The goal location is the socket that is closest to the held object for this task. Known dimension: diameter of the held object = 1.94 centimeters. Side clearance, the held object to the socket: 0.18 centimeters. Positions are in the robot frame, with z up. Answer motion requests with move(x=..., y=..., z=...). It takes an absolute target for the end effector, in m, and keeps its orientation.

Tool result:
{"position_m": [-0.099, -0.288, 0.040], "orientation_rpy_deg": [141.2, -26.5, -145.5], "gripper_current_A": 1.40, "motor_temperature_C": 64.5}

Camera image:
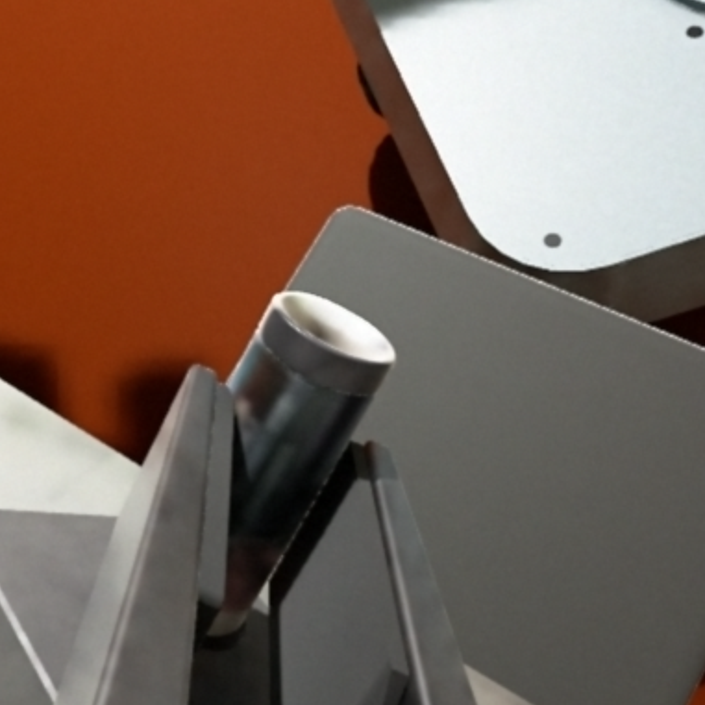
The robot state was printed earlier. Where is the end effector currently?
[-0.099, -0.288, 0.040]
